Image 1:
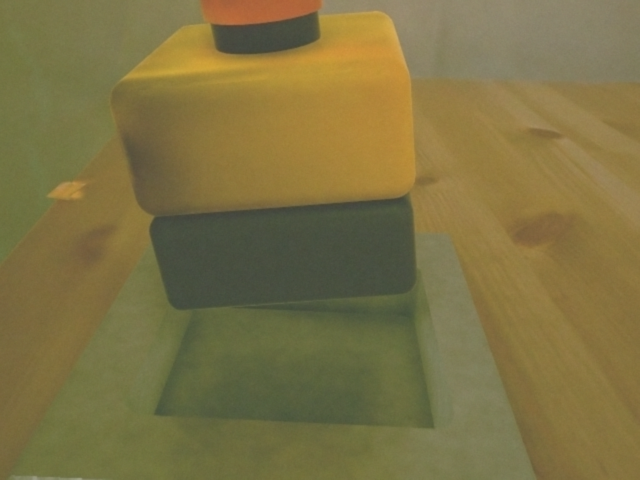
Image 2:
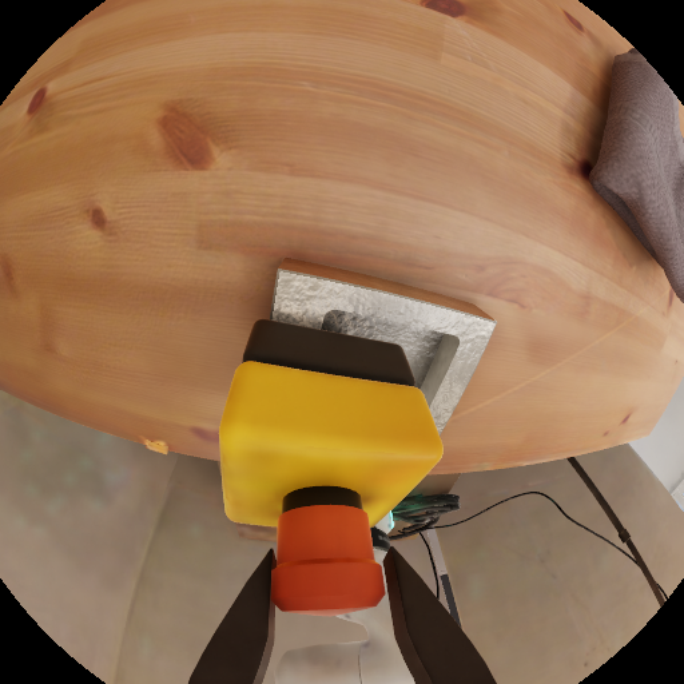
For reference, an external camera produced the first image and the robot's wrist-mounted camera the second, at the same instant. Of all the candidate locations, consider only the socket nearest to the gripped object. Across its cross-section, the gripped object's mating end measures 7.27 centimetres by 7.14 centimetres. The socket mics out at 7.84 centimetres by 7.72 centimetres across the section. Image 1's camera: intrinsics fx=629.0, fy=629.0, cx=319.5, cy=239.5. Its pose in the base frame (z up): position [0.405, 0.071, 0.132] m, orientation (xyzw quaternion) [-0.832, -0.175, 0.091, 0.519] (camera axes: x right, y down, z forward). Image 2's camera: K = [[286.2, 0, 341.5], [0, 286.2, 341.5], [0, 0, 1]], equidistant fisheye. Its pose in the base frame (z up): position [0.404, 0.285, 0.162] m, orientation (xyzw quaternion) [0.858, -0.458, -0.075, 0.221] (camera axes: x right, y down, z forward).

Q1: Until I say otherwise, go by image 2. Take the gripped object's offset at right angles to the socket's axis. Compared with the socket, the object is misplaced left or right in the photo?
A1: Left

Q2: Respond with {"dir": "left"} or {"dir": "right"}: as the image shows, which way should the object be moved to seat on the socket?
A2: {"dir": "right"}

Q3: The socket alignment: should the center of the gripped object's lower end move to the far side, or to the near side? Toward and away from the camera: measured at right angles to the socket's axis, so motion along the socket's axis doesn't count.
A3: far side

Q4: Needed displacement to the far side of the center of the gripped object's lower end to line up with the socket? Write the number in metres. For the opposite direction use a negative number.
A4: 0.012

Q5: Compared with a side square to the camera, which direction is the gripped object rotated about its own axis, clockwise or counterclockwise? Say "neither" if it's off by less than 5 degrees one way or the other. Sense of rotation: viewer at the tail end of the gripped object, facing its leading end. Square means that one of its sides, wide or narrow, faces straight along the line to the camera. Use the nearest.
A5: clockwise

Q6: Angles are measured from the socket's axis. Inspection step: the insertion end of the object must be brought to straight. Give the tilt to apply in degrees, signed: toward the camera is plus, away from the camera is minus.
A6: -8°

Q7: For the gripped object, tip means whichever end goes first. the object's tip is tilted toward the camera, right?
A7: yes

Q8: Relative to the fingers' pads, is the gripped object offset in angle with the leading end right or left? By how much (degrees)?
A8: 0 degrees

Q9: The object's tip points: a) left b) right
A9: b

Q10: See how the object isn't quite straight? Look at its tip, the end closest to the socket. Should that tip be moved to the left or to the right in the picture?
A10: Left

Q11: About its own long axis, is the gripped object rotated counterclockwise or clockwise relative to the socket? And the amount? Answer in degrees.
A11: clockwise, 1 degree

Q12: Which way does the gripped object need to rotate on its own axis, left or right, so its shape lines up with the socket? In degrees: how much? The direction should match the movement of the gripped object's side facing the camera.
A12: left, 1 degree

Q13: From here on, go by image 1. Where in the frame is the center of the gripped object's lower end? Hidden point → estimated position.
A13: (300, 245)

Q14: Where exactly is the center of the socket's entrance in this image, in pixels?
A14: (298, 324)

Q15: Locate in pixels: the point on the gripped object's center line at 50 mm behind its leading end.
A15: (276, 95)

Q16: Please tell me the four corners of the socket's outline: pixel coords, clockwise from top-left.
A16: (191, 254), (419, 264), (457, 429), (118, 414)

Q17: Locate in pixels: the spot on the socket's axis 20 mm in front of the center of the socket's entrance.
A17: (299, 262)

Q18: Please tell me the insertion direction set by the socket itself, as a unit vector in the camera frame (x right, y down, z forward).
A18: [-0.03, 0.90, 0.45]

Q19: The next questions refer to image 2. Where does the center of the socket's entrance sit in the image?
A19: (378, 384)

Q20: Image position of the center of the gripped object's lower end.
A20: (316, 384)

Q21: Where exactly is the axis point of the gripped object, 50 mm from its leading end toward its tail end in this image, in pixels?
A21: (317, 467)

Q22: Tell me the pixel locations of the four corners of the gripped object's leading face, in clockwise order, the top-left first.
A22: (256, 315), (403, 343), (360, 431), (247, 415)

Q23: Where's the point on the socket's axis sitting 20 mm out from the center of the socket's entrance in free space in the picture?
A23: (385, 406)

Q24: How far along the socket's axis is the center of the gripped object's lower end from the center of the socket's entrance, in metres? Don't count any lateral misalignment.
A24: 0.007 m

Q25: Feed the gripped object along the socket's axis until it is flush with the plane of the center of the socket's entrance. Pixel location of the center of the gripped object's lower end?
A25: (316, 376)

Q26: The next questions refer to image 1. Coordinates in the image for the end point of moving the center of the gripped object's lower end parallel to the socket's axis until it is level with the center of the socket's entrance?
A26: (299, 264)

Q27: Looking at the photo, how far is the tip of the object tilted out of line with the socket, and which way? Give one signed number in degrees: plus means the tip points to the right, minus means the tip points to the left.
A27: 9°

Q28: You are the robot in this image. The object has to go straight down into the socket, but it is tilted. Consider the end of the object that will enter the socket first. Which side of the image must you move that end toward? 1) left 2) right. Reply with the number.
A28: 1
